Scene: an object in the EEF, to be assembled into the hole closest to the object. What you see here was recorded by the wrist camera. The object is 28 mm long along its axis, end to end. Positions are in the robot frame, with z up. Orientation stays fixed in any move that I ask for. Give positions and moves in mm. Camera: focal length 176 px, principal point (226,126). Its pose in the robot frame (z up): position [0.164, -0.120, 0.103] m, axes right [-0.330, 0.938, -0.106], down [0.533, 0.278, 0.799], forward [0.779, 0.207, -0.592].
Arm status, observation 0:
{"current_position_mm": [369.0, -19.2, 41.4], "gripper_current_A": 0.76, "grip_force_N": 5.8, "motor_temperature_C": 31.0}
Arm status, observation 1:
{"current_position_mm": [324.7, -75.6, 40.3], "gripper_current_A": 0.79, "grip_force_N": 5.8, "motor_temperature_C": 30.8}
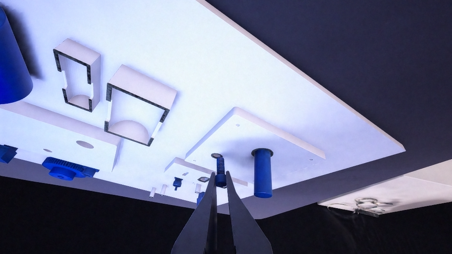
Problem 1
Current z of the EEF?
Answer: 40.3

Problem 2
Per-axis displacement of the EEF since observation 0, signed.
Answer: [-44.3, -56.4, -1.1]
